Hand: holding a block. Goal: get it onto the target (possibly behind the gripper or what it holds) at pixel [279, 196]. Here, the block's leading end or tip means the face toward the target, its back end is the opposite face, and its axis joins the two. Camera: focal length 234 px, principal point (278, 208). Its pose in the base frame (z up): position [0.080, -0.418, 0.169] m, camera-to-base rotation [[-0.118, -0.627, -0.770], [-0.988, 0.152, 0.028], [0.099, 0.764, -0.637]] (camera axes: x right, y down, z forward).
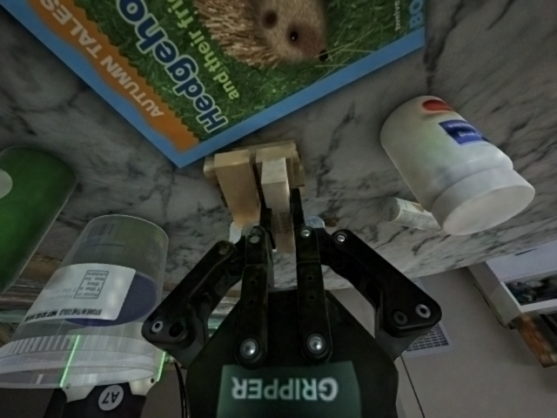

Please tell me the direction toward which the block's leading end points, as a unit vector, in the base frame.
[-0.10, -0.09, -0.99]
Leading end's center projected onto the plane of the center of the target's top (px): (279, 192)

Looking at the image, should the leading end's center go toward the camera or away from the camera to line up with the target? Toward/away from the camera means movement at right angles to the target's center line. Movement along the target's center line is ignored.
Away

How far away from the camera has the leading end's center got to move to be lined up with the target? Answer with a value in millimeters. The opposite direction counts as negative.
4
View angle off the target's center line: 47 degrees
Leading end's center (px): (280, 199)

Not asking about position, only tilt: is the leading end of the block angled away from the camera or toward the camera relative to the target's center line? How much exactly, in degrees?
Away, 6 degrees

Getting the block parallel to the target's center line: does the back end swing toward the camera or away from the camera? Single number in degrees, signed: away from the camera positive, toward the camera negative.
6
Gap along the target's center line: 7 mm

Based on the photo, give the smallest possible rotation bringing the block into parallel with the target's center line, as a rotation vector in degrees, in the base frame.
[5, -6, 0]
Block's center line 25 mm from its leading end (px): (280, 223)
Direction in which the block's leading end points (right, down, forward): [0.00, -0.71, 0.71]

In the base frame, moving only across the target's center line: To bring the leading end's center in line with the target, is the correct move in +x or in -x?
-x

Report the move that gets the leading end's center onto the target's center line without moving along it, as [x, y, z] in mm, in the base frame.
[-4.5, 0.4, 0.0]
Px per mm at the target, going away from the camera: 0.8
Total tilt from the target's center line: 8 degrees
